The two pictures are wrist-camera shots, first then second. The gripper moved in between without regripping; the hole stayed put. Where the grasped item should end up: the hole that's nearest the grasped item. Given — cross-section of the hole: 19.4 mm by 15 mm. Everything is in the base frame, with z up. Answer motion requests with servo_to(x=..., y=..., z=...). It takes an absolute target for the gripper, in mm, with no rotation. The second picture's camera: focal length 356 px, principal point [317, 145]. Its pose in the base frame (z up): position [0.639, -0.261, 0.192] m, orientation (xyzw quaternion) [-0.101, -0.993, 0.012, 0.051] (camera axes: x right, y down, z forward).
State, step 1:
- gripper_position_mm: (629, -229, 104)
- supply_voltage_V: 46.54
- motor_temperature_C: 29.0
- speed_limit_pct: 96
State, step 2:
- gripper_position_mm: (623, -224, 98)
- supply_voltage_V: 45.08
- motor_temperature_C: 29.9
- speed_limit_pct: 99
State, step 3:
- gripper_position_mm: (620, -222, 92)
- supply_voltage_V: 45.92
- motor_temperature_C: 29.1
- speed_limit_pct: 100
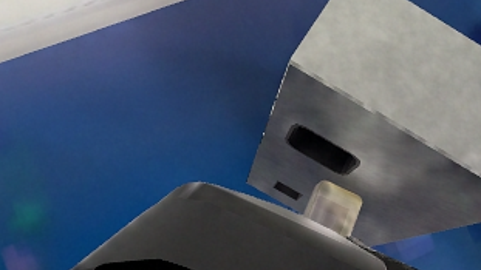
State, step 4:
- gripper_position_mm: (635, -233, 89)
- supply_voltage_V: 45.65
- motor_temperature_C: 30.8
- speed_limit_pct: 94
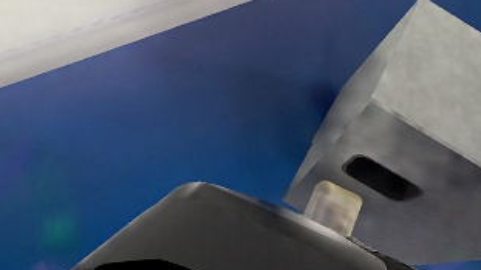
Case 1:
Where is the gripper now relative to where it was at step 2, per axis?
(12, -9, -9)
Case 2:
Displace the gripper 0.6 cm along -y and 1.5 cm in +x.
servo_to(x=650, y=-239, z=89)
